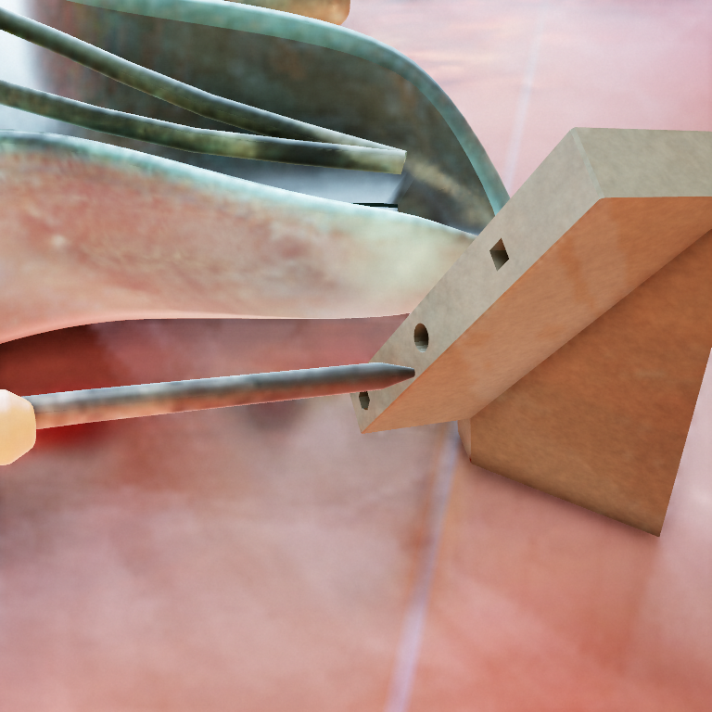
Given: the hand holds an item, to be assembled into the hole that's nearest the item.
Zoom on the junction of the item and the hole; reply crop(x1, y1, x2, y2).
crop(220, 220, 480, 480)
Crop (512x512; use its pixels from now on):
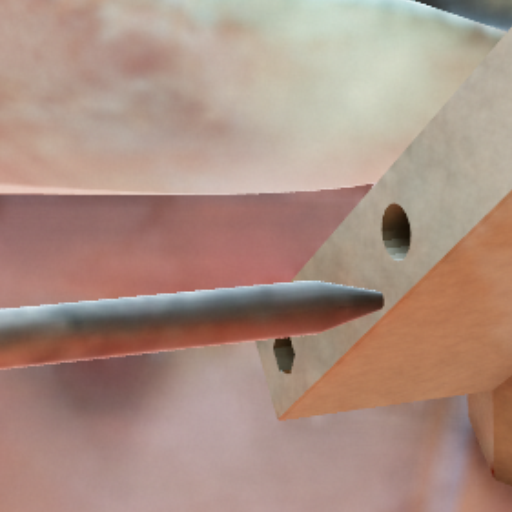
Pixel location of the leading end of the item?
[379, 300]
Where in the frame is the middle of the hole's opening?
[396, 232]
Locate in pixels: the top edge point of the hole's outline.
[393, 203]
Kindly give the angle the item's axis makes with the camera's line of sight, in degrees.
58
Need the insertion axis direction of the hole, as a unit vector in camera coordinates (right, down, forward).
[0.90, -0.09, 0.43]
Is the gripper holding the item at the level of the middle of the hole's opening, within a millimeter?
no
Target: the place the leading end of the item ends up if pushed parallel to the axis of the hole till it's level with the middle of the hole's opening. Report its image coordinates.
[415, 296]
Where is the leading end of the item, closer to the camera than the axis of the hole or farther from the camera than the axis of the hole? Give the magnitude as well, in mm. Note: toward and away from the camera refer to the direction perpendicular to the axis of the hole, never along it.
2.8 mm closer
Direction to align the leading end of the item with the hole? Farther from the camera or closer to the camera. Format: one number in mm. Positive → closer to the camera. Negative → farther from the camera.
-2.8
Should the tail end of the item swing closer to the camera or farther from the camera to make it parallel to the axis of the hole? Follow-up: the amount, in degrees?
3° farther
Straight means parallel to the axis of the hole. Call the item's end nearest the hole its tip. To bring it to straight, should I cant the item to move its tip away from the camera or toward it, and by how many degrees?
Tip toward the camera, 3°
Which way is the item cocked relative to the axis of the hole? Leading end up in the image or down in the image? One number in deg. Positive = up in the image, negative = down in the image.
-1
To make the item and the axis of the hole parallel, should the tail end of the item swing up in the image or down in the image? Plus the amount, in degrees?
1° down
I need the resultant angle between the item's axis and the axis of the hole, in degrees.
3
